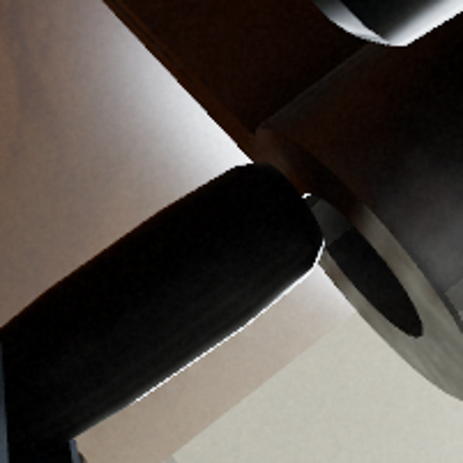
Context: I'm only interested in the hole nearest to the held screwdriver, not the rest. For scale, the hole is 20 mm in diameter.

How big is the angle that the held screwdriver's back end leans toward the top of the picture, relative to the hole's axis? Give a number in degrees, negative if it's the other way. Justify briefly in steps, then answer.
Leading end at (300, 199)
30 mm back along its center line: (77, 355)
If it were straight, that would be at (85, 366)
The difference has a component of 13.6 px toward the top of the picture
At about 9.38 px/mm, that's 13.6 / 9.38 = 1.4 mm
Its back end leans asin(1.4 / 30) = 3° that way, so its leading end points toward the bottom of the picture
Answer: 3
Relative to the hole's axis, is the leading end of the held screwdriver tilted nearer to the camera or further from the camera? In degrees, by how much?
2° further
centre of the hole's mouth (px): (360, 265)
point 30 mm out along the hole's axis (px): (149, 433)
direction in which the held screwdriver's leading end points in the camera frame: [0.82, -0.54, 0.16]
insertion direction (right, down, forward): [0.79, -0.59, 0.15]
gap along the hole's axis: 1.2 mm
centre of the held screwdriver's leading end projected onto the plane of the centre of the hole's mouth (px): (309, 192)
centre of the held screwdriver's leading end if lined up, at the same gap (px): (352, 272)
